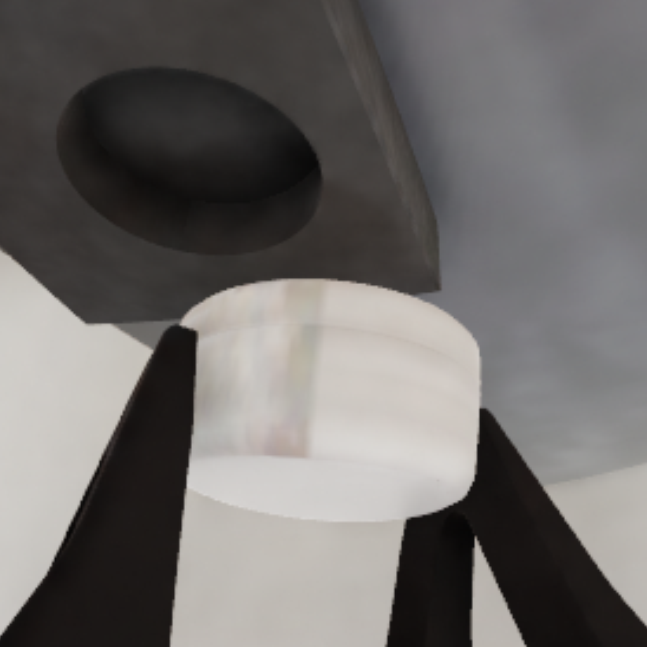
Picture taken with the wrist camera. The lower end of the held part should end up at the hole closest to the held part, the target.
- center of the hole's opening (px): (185, 175)

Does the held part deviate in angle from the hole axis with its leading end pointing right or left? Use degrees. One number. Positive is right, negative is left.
1
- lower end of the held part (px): (328, 354)

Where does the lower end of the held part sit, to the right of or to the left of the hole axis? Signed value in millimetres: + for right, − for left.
25

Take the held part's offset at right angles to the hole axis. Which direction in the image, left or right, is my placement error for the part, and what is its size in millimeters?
Right, 25 mm
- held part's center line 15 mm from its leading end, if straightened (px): (319, 455)

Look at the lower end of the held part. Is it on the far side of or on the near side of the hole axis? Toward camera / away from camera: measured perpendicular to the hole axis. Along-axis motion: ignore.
far side

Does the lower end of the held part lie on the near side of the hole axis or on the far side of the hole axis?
far side
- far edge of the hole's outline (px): (183, 251)
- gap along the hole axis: 24 mm
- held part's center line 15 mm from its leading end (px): (318, 455)
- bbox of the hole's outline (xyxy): [56, 67, 321, 255]
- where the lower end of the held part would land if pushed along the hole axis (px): (338, 220)
